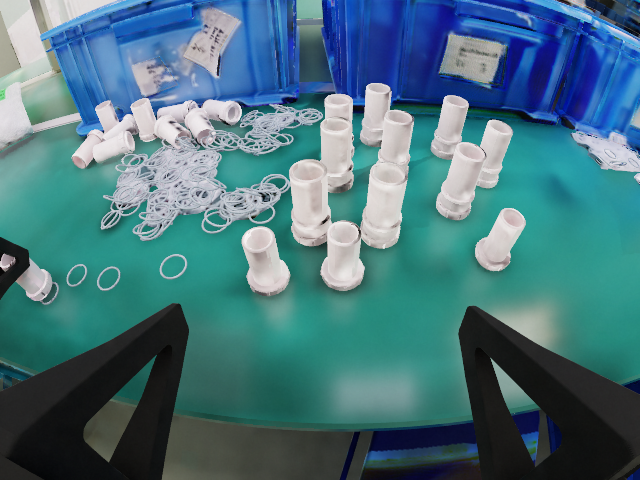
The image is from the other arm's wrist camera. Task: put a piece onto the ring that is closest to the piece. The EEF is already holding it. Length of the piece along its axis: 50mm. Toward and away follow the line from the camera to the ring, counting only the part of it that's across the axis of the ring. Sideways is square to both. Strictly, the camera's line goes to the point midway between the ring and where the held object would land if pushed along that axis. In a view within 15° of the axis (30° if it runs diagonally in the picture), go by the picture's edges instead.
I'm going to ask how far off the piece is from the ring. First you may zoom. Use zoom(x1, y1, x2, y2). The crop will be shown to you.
zoom(0, 220, 100, 320)
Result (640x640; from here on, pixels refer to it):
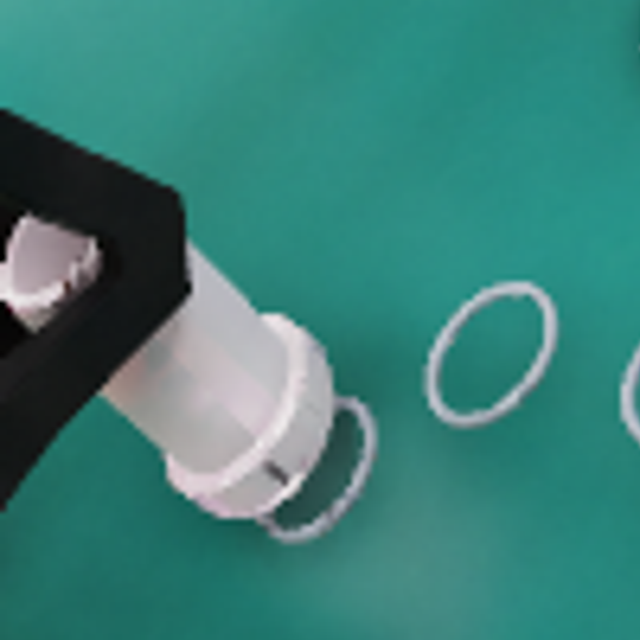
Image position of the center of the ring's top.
(312, 465)
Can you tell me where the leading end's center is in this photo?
(273, 439)
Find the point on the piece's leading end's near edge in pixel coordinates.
(311, 475)
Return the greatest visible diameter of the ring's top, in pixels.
161
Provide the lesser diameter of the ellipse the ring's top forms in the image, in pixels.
95
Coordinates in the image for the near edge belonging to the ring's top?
(349, 499)
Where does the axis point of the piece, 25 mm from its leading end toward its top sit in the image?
(169, 342)
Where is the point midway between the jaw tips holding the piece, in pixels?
(130, 242)
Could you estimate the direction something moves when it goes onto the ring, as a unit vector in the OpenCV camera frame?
[0.03, 0.63, 0.78]
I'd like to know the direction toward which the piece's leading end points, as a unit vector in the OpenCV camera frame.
[0.04, 0.62, 0.78]
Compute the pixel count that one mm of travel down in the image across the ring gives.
6.6
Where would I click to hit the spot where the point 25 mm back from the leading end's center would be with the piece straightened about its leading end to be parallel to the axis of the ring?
(171, 340)
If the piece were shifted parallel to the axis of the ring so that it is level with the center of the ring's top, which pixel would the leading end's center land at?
(281, 447)
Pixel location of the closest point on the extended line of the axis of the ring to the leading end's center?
(303, 457)
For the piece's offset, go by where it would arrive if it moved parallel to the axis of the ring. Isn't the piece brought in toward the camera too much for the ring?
No
